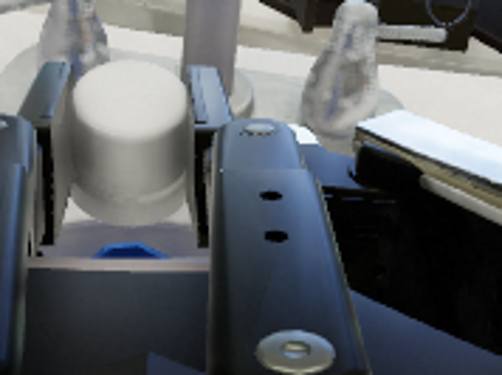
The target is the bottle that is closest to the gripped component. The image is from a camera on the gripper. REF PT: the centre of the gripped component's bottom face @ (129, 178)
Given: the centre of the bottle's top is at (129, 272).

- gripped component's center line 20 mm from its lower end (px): (130, 107)
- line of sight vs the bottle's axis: 40 deg
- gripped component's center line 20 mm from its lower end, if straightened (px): (130, 99)
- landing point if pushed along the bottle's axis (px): (128, 270)
